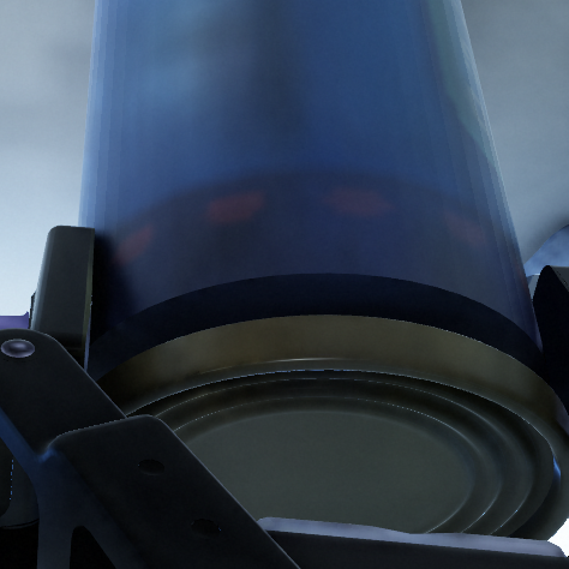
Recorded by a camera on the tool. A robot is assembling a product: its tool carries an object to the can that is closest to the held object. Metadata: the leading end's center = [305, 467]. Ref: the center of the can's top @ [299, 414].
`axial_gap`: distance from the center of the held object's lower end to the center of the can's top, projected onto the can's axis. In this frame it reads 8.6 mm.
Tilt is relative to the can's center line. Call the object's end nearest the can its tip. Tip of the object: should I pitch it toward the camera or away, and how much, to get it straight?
Toward, 4.3°
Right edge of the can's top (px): [548, 403]
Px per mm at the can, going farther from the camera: 3.1
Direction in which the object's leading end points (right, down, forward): [0.06, -0.77, 0.64]
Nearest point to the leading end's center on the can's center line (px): [302, 466]
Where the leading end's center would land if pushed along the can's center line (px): [301, 415]
